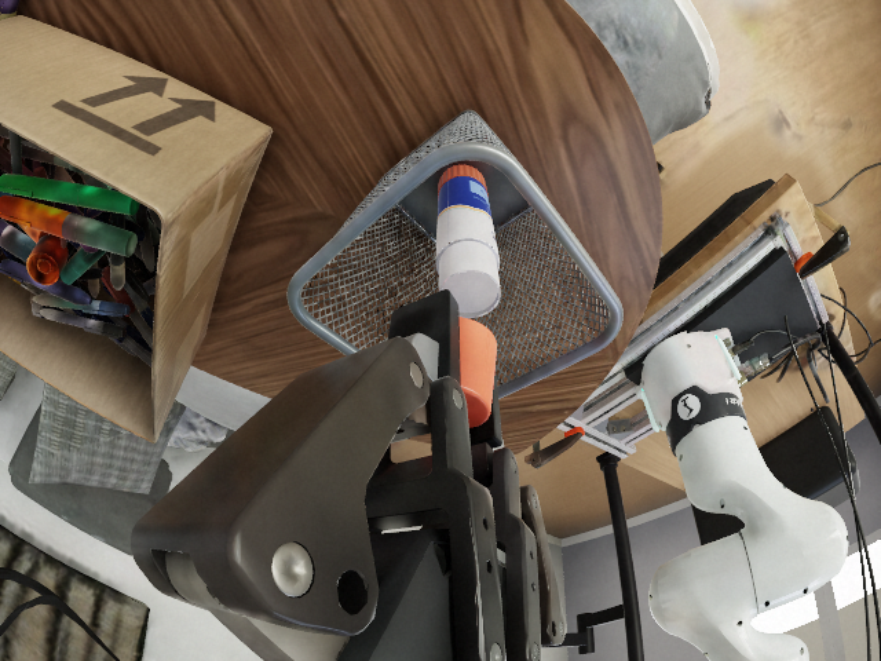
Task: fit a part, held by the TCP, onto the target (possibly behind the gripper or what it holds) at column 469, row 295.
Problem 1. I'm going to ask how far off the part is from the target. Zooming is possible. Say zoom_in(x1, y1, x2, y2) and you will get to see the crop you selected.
zoom_in(390, 240, 550, 400)
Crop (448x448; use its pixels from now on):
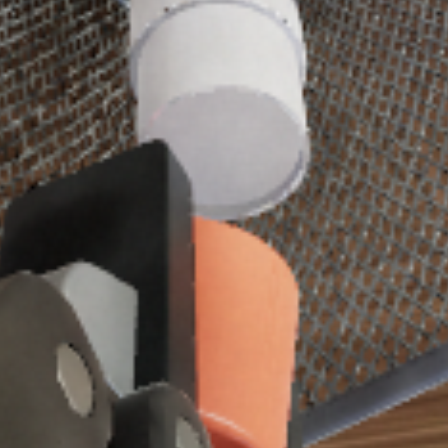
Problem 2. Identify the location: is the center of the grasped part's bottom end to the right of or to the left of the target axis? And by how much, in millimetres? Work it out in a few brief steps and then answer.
Leading end at [187, 291], target at [223, 156]
Gap along the axis ≈ 21.8 mm
Pushed straight on, it lands at [185, 173]
Its miss has a component of 38.5 px left
Scale that way ≈ 7.51 px/mm
Offset = 38.5 / 7.51 = 5.1 mm
Final answer: left, 5.1 mm
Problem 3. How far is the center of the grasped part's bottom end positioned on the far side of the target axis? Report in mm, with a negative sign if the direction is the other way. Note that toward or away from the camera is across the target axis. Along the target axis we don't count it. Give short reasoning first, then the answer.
Leading end at [187, 291], target at [223, 156]
Gap along the axis ≈ 21.8 mm
Pushed straight on, it lands at [185, 173]
Its miss has a component of 15.4 px to the far side
Scale that way ≈ 5.82 px/mm
Offset = 15.4 / 5.82 = 2.6 mm
Final answer: 2.6
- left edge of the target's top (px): [135, 159]
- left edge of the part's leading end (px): [78, 283]
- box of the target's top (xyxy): [136, 85, 309, 220]
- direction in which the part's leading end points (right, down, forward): [0.15, -0.75, 0.65]
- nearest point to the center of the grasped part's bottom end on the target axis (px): [230, 274]
